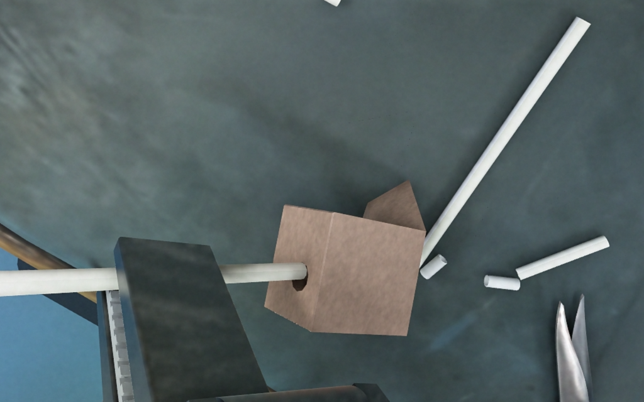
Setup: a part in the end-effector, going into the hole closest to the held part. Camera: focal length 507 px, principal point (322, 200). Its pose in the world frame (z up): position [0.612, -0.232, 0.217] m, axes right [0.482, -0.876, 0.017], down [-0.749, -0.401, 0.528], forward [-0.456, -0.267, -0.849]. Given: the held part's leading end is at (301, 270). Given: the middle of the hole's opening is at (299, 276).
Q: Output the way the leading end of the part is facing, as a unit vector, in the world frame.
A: [0.01, -0.85, -0.52]
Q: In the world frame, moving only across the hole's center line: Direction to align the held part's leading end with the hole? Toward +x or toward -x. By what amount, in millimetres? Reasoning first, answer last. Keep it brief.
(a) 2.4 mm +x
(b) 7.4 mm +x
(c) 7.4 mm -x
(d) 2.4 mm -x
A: Move toward the bottom of the picture ≈ 1.8 mm, along [-0.72, -0.25, 0.64]
Move further from the camera ≈ 1.6 mm, along [-0.69, 0.27, -0.67]
x: 1.8 × -0.72 + 1.6 × -0.69 = -2.4 mm
Answer: d
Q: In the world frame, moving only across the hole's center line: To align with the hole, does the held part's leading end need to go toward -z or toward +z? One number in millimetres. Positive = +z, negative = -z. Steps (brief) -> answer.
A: Move toward the bottom of the picture ≈ 1.8 mm, along [-0.72, -0.25, 0.64]
Move further from the camera ≈ 1.6 mm, along [-0.69, 0.27, -0.67]
z: 1.8 × 0.64 + 1.6 × -0.67 = 0.1 mm
Answer: 0.1
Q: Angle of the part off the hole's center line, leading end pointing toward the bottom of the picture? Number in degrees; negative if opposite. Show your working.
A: Leading end at (301, 270)
50 mm back along its center line: (147, 277)
If it were straight, that would be at (141, 251)
The difference has a component of 24.9 px toward the bottom of the picture
At about 3.97 px/mm, that's 24.9 / 3.97 = 6.3 mm
Its back end leans asin(6.3 / 50) = 7° that way, so its leading end points toward the top of the picture
Answer: -7
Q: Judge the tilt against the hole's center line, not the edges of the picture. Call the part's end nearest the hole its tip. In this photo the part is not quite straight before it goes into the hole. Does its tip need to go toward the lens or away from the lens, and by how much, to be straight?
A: Toward the lens, 7°
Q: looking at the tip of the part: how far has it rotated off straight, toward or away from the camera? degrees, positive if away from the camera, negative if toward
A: +7°
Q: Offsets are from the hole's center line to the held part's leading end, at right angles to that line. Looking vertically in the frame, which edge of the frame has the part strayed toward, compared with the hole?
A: The top edge
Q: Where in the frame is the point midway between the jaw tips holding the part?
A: (156, 278)
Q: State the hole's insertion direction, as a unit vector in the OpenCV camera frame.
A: [0.81, 0.18, 0.56]
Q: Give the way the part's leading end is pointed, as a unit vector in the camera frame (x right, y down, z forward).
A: [0.74, 0.06, 0.67]
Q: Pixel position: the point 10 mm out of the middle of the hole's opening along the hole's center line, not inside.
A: (272, 273)
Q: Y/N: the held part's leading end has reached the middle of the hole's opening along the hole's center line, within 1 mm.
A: Yes
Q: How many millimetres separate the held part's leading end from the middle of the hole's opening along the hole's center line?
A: 0.7 mm
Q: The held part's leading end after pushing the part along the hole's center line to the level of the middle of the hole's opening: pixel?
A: (303, 271)
